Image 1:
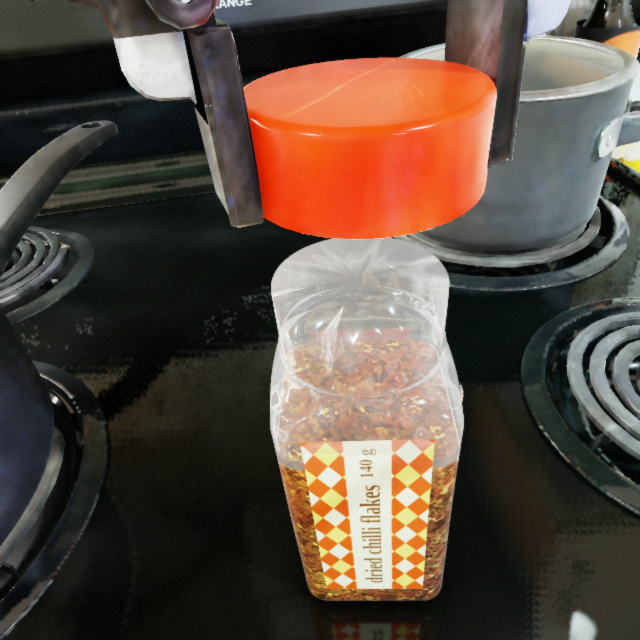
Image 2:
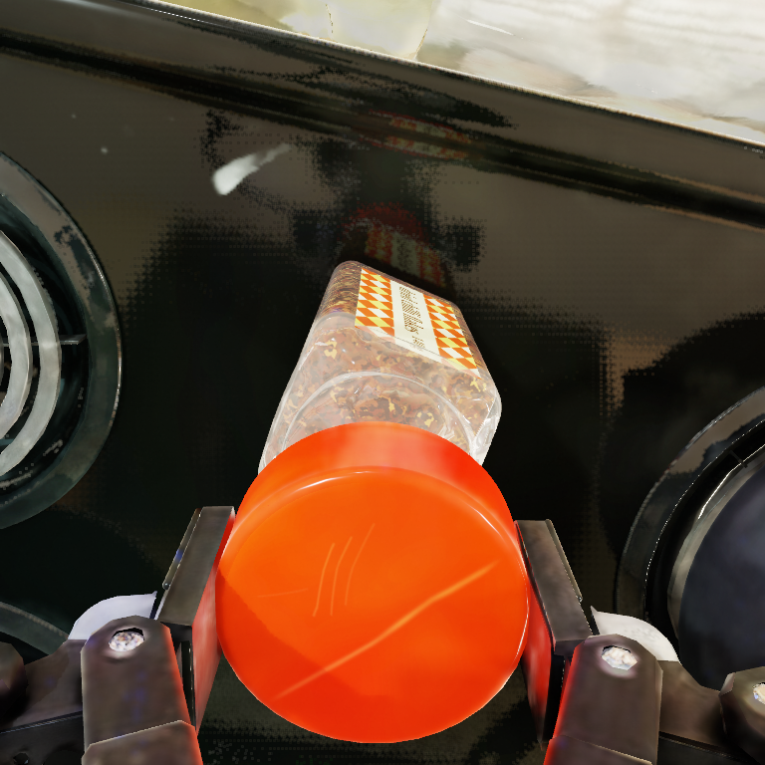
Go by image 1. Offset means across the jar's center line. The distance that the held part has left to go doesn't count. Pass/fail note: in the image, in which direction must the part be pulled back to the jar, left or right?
Left
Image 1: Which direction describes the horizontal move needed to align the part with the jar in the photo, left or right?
Left
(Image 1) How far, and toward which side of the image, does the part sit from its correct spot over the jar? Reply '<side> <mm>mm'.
right 2.1mm
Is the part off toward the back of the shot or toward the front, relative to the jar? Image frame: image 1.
Toward the front
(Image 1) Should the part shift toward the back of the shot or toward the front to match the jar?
Toward the back
